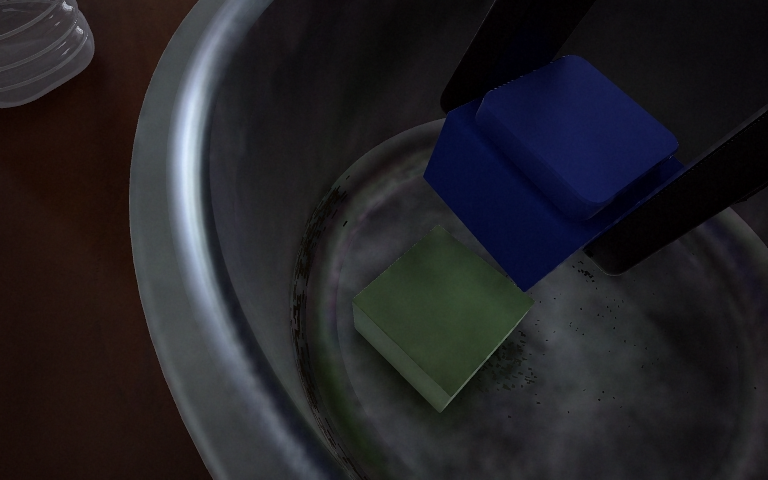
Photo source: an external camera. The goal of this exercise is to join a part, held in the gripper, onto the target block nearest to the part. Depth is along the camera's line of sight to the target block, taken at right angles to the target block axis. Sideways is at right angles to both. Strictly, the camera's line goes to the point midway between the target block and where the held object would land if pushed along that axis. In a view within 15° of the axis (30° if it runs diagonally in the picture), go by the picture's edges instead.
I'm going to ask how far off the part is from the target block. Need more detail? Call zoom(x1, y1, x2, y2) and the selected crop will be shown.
zoom(250, 10, 690, 450)
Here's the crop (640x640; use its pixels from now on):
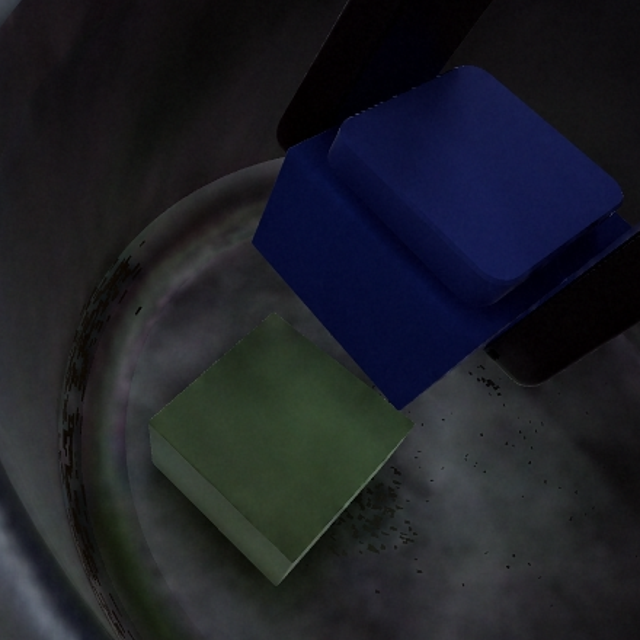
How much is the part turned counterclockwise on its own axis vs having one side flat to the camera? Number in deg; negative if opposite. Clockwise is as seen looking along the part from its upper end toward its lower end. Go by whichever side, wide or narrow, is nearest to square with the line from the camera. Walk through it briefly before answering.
Across its lower end, its midline runs from [326, 202] to [472, 355]
Square to the camera, that would run from [309, 214] to [486, 339]
So it's rolled about 15° clockwise
Answer: -15
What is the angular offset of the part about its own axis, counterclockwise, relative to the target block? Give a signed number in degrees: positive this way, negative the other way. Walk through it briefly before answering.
Across its lower end, its midline runs from [326, 202] to [472, 355]
Matched to the target block, that would run from [317, 208] to [480, 347]
So it's rolled about 8° clockwise
Answer: -8
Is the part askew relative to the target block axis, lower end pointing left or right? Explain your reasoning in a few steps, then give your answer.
Lower end at [395, 274]
20 mm back along its center line: [467, 182]
If it were straight, that would be at [445, 172]
The difference has a component of 24.6 px right
At about 8.61 px/mm, that's 24.6 / 8.61 = 2.9 mm
Its upper end leans asin(2.9 / 20) = 8° that way, so its lower end points left
Answer: left
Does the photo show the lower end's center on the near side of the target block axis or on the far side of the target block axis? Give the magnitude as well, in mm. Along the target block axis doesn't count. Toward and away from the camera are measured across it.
far side, 19.4 mm
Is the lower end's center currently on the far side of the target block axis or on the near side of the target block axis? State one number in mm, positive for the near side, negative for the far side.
-19.4
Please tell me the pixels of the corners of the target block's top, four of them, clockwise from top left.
[145, 419], [274, 309], [417, 424], [293, 564]
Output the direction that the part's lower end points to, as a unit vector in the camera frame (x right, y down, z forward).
[-0.15, 0.47, 0.87]
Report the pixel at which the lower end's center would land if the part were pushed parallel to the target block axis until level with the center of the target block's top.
[358, 349]
